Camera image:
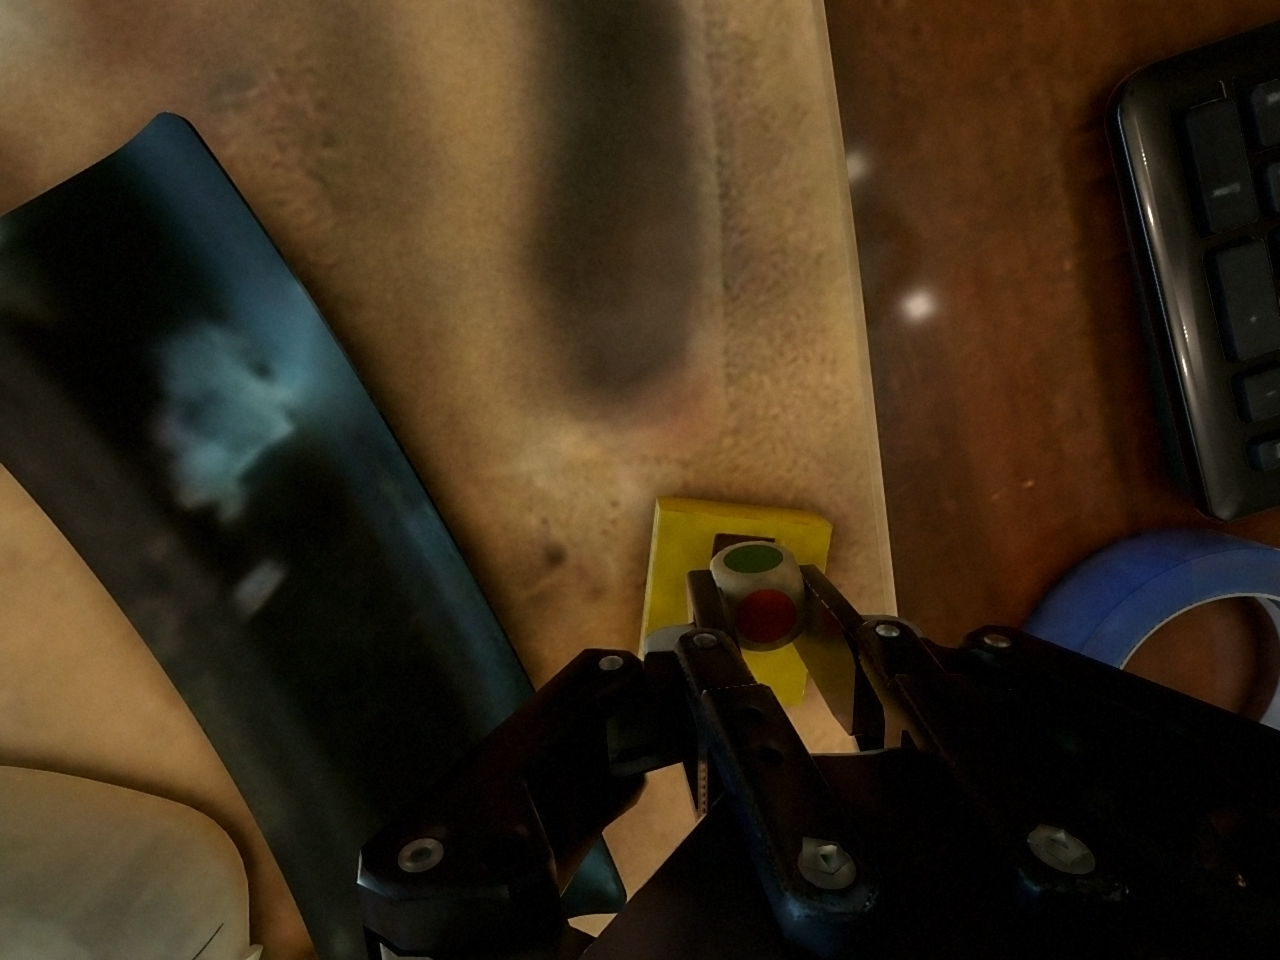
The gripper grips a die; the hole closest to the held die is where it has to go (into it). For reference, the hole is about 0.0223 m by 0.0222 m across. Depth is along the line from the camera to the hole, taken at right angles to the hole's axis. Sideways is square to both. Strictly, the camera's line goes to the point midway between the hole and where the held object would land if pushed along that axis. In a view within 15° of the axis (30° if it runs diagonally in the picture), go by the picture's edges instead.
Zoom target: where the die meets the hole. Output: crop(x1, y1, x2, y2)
crop(630, 450, 820, 640)
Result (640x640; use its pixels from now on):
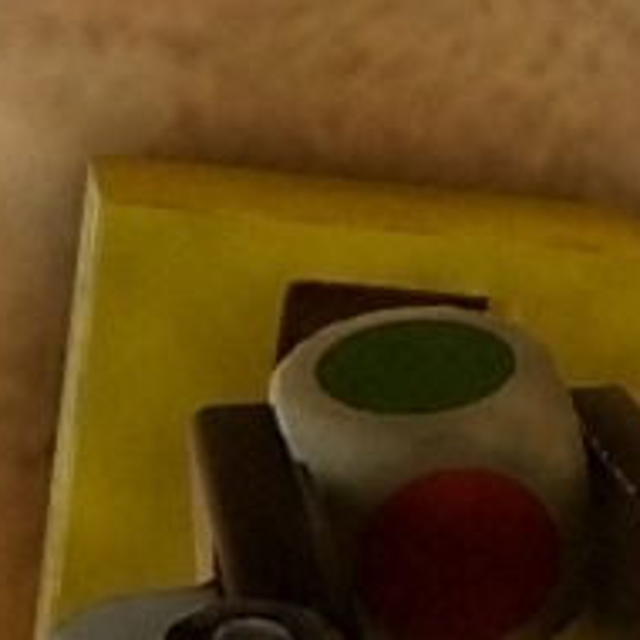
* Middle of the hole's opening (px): [389, 404]
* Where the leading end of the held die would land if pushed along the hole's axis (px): [352, 336]
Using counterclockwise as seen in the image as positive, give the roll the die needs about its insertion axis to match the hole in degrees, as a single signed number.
-15
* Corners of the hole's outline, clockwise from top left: [285, 276], [526, 300], [489, 529], [254, 507]
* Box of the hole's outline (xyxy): [254, 276, 526, 529]
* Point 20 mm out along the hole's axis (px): [433, 485]
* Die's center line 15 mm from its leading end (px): [437, 515]
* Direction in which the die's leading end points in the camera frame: [-0.03, -0.33, 0.94]
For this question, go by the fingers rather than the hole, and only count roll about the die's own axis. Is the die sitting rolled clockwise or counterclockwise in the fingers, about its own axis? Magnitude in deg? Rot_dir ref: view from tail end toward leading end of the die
6 degrees counterclockwise
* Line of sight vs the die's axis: 30 degrees
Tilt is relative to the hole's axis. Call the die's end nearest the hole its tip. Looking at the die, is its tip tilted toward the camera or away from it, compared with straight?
toward
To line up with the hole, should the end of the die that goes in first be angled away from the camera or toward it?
away
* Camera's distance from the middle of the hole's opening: 20.1 cm
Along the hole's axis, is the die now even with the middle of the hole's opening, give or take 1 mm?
No
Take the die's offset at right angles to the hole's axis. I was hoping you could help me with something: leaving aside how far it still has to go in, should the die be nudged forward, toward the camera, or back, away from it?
back
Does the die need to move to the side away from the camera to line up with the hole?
Yes
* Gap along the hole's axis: 22.6 mm
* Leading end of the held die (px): [398, 421]
